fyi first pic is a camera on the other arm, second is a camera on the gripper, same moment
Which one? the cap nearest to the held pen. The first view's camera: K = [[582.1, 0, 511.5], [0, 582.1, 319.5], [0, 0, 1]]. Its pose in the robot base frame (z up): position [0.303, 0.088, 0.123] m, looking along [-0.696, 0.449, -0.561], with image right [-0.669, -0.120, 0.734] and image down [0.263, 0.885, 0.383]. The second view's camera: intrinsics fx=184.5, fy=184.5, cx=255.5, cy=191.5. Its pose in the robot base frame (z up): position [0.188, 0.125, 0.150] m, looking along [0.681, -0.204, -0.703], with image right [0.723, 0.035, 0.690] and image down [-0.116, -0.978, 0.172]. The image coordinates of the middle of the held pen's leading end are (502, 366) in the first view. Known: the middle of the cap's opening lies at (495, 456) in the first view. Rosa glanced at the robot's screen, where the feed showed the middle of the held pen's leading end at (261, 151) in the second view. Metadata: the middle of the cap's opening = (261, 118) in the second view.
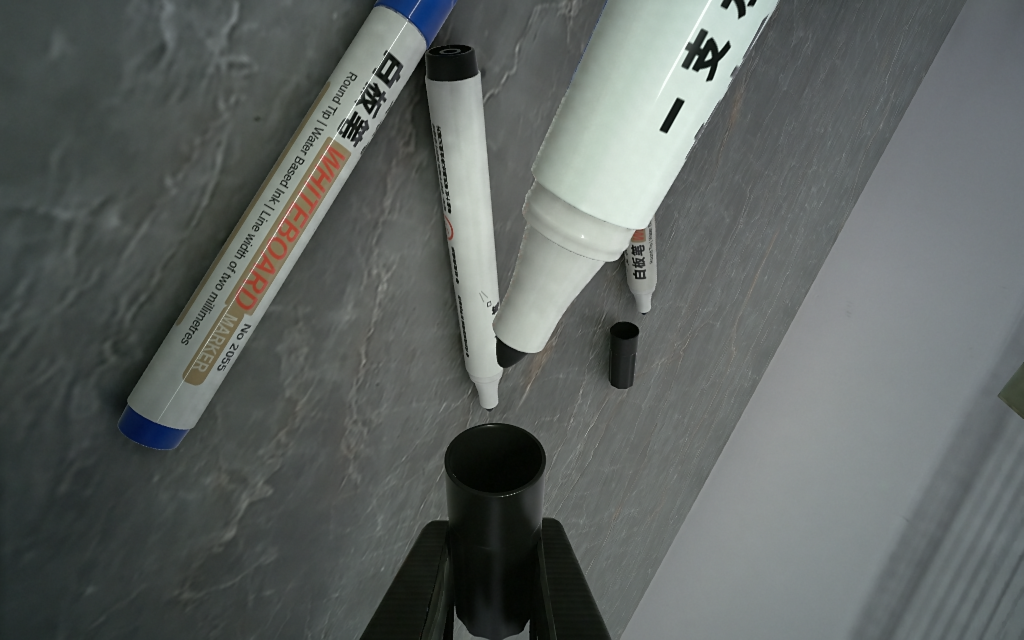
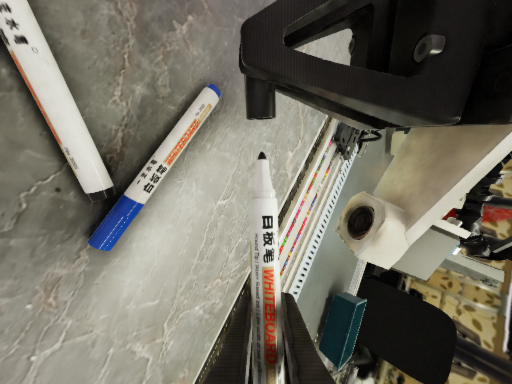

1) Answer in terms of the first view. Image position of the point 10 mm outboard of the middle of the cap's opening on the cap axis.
(495, 400)

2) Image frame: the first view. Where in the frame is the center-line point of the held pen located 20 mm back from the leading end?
(573, 227)

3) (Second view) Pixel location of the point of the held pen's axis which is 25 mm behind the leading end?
(263, 201)

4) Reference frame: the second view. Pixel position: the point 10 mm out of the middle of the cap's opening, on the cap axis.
(261, 140)

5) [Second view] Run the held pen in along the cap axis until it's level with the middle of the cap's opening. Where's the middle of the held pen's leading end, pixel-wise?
(260, 118)

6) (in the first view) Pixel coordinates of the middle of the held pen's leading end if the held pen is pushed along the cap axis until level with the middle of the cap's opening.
(501, 455)

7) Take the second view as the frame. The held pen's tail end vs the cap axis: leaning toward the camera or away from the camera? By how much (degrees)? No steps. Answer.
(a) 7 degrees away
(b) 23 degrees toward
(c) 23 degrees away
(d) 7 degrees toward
b

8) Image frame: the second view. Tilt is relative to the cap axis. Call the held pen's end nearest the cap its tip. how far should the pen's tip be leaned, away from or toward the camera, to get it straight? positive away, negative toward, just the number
-23°

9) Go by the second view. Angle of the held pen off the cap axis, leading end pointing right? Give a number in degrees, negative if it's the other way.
0

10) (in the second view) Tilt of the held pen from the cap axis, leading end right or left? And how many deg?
0 degrees

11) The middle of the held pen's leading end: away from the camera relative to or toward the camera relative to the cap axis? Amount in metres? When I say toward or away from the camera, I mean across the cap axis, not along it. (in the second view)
0.0008 m toward

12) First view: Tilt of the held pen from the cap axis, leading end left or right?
left

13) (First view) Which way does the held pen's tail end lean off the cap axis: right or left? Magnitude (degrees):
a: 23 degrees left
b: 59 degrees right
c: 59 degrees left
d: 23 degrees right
d

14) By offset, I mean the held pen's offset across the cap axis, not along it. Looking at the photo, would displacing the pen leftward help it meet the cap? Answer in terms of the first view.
Yes

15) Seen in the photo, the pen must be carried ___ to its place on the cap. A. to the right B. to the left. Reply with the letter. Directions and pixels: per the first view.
B
